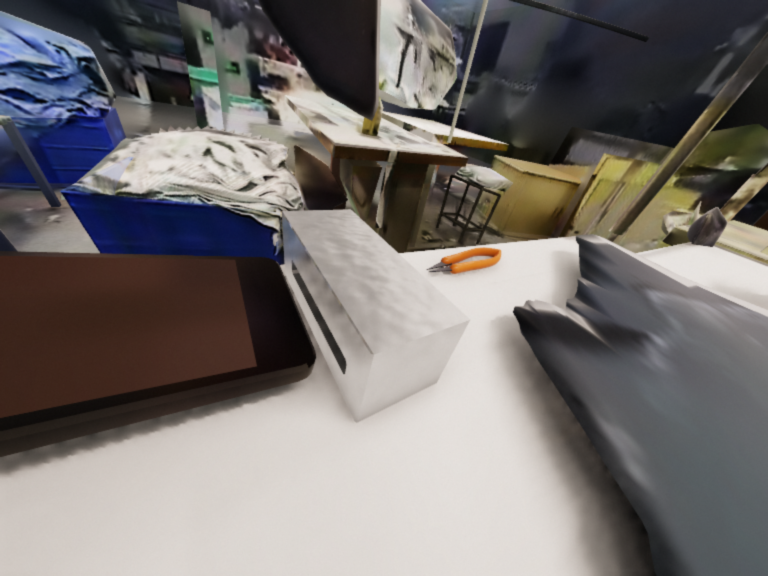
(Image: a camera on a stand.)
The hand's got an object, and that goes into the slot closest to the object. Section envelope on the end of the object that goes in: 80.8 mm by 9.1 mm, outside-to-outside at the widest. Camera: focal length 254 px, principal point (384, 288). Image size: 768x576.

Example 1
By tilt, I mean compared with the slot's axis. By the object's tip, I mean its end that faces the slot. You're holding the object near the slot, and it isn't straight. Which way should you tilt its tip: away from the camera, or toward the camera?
toward
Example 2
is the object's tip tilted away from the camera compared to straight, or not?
yes
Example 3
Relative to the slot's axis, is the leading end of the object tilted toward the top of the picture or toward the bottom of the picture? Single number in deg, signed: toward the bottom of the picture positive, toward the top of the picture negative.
+7
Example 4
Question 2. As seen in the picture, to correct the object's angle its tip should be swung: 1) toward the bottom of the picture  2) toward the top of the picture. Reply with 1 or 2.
2
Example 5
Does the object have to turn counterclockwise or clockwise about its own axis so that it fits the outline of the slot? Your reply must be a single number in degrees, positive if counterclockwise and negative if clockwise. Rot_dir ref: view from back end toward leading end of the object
0
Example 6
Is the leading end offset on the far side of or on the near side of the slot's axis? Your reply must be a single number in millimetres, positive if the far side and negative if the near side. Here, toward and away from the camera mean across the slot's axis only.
-2.2
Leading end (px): (293, 305)
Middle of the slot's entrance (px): (313, 307)
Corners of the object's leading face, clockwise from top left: (278, 259), (319, 356), (315, 371), (277, 272)
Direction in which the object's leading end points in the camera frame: [0.82, -0.04, 0.58]
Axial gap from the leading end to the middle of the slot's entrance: 9.8 mm
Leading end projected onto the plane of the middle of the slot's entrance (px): (313, 301)
